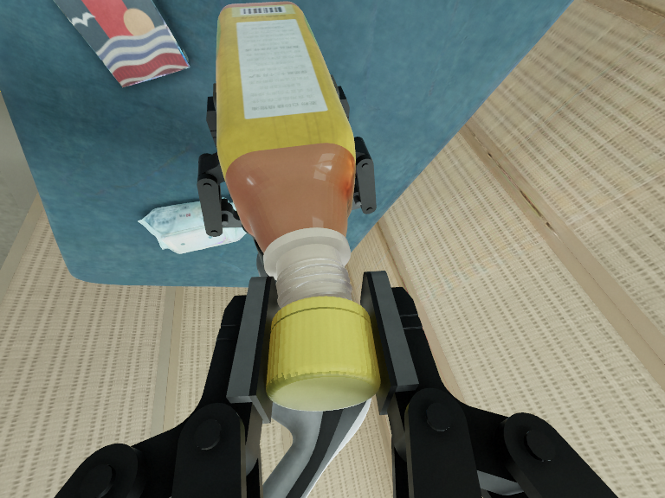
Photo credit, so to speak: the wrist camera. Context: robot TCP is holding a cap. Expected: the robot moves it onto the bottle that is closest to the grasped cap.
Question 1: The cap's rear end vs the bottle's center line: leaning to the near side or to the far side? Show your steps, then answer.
If it were straight, the cap would be seen about 72° from end-on
It's seen about 60° from end-on
Its rear end leans 72 - 60 = 12° to the near side, so its leading end points to the far side
So: Near side

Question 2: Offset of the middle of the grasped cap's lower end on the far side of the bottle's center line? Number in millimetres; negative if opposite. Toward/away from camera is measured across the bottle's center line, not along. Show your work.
Leading end at (321, 323), bottle at (317, 307)
Gap along the axis ≈ 7.5 mm
Pushed straight on, it lands at (316, 301)
Its miss has a component of 6.5 px to the near side
Scale that way ≈ 1.11 px/mm
Offset = 6.5 / 1.11 = 5.9 mm
So: -5.9

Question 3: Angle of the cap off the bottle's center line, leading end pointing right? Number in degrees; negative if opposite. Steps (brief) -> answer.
Leading end at (321, 323)
20 mm back along its center line: (324, 390)
If it were straight, that would be at (335, 391)
The difference has a component of 10.2 px left
At about 3.68 px/mm, that's 10.2 / 3.68 = 2.8 mm
Its rear end leans asin(2.8 / 20) = 8° that way, so its leading end points right
So: 8
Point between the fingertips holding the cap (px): (320, 305)
